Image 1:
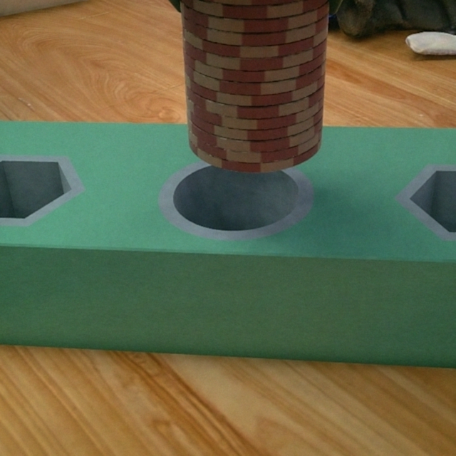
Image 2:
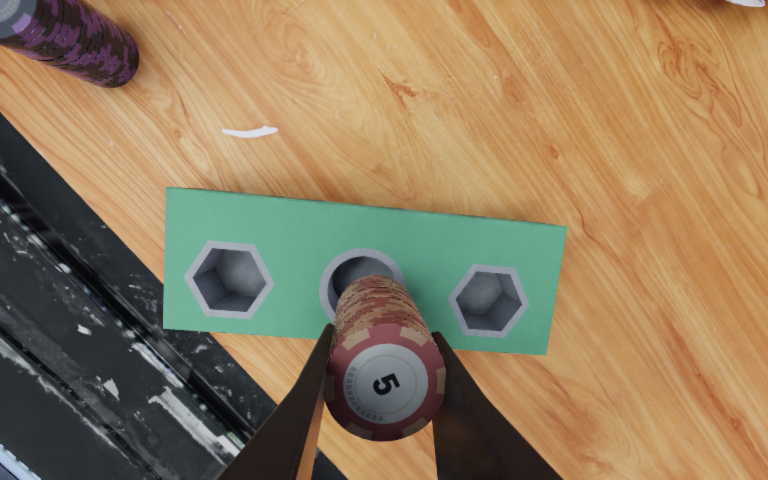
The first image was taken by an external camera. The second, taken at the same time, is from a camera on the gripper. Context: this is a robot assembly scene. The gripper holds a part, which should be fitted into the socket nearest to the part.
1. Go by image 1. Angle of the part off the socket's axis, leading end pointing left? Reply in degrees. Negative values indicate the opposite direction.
+1
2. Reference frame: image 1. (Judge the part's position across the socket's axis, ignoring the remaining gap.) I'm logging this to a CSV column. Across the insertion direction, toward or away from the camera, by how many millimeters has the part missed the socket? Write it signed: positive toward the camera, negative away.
5.0
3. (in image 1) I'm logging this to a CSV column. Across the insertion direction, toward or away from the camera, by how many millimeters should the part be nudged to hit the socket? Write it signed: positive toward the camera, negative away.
-5.0
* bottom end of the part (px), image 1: (255, 139)
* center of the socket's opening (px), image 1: (236, 194)
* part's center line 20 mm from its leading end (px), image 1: (255, 75)
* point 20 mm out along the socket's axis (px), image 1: (233, 138)
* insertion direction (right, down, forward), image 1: [0.04, 0.82, 0.58]
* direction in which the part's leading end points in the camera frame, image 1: [0.02, 0.82, 0.57]
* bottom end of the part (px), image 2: (375, 312)
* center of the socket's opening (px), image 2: (362, 291)
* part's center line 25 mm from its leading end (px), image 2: (378, 332)
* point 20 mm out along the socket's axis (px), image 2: (362, 302)
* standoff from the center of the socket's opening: 22.2 mm
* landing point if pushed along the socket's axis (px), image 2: (374, 299)
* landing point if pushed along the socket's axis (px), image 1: (256, 202)
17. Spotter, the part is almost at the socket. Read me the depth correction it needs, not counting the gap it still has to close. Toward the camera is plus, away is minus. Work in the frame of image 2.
+5.2 mm
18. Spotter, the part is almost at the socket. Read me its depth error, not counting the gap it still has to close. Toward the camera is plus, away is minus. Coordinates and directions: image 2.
-5.2 mm
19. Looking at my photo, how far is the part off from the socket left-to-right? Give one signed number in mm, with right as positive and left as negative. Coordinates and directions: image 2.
+6.3 mm
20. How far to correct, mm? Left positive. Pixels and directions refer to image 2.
6.3 mm
